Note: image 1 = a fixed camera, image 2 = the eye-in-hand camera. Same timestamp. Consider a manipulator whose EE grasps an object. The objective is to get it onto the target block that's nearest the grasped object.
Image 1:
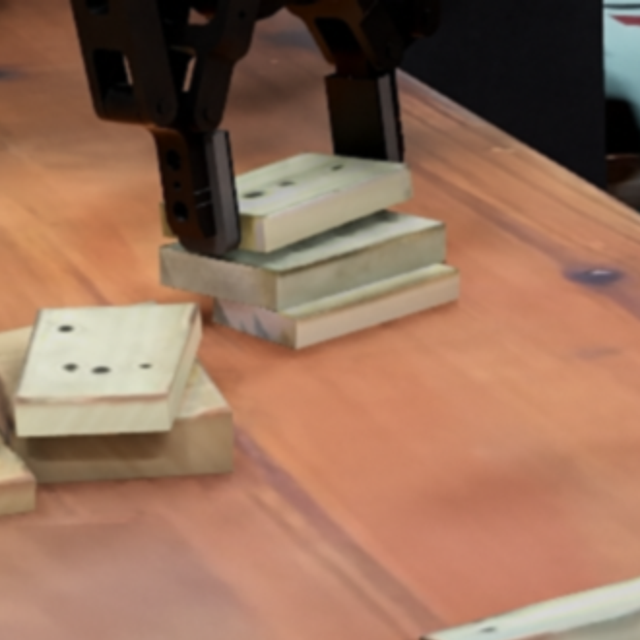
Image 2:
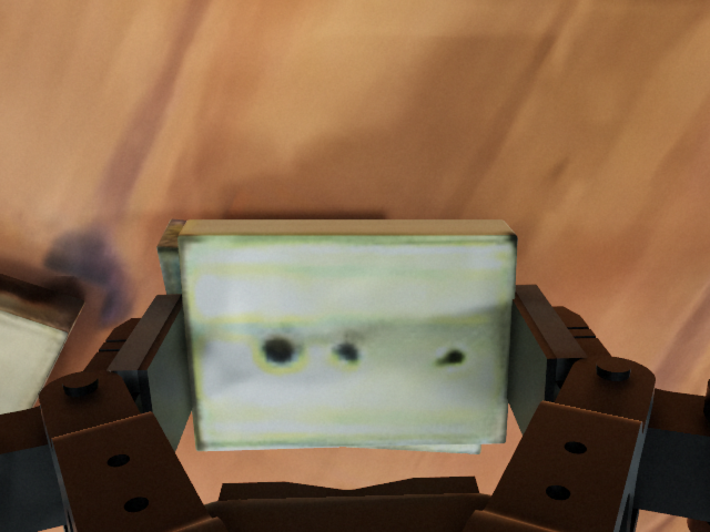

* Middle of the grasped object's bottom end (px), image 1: [287, 218]
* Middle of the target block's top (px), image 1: [302, 234]
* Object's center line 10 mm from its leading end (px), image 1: [283, 186]
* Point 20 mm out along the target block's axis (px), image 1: [299, 171]
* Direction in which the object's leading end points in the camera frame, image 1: [0.13, 0.94, 0.31]
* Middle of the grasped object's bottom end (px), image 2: [346, 324]
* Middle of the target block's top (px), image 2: [330, 358]
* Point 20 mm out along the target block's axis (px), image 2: [330, 412]
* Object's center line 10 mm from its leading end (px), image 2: [346, 345]
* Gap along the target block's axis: 3 mm
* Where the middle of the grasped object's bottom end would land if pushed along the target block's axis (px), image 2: [346, 318]
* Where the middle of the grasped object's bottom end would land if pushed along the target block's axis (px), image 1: [288, 225]
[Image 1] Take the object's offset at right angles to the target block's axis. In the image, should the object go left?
No
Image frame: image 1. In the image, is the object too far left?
Yes
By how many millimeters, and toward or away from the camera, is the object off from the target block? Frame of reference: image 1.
10 mm away from the camera.
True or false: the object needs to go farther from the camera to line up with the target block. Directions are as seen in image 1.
False
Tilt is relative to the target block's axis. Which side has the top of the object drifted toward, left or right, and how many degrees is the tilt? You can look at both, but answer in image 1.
Left, 4°
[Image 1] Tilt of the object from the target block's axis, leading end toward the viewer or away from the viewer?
Toward
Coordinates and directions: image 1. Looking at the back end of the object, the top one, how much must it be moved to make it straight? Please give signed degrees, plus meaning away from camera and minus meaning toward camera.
-2°
